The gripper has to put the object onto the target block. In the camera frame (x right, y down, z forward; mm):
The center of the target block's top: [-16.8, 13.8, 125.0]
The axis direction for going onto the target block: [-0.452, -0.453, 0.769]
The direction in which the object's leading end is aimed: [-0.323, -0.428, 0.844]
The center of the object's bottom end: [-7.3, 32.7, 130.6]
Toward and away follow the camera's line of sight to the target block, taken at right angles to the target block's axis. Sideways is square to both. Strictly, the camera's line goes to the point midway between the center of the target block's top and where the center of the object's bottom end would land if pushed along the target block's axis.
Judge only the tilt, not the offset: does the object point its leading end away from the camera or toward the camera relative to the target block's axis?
away
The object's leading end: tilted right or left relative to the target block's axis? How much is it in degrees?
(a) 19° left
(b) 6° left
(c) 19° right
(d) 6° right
d
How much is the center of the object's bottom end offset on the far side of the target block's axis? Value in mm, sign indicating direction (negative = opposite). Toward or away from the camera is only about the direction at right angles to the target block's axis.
20.1
